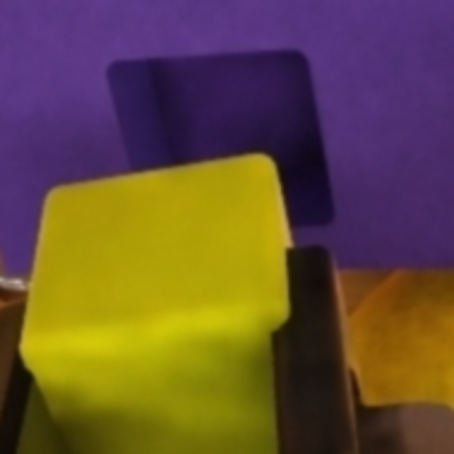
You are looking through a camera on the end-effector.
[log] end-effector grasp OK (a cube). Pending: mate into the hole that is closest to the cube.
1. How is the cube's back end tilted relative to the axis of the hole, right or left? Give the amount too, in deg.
right, 13 degrees
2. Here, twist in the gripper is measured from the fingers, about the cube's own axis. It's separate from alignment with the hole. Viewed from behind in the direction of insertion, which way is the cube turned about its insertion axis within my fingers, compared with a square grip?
Clockwise
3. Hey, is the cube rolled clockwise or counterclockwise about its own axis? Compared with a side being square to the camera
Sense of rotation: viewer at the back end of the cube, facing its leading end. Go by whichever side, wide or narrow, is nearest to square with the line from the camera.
counterclockwise
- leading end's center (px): (180, 251)
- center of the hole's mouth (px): (221, 145)
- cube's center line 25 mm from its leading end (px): (177, 396)
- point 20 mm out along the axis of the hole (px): (189, 225)
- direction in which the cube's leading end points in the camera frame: [-0.02, -0.52, 0.85]
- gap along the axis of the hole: 25 mm
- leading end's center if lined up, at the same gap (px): (180, 248)
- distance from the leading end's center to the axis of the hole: 0 mm
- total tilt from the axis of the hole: 14 degrees
